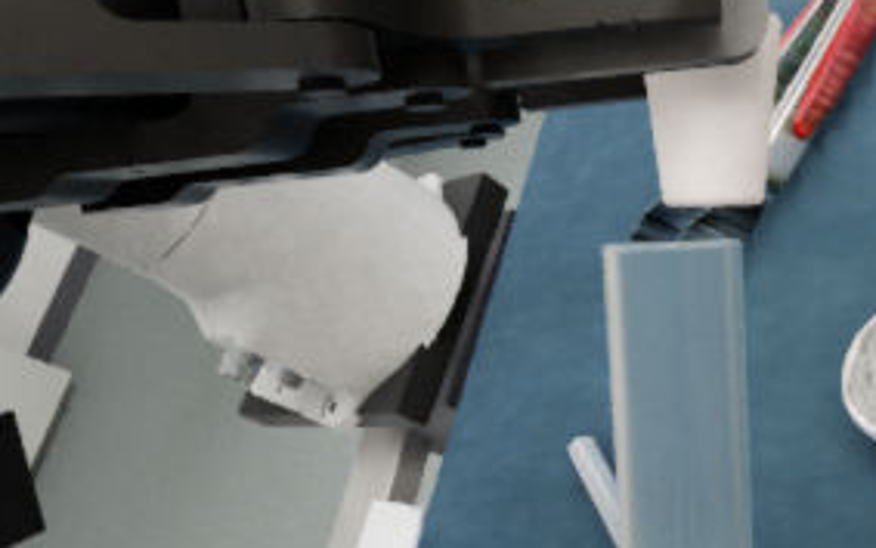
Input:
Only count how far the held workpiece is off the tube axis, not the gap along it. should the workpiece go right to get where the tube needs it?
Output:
no
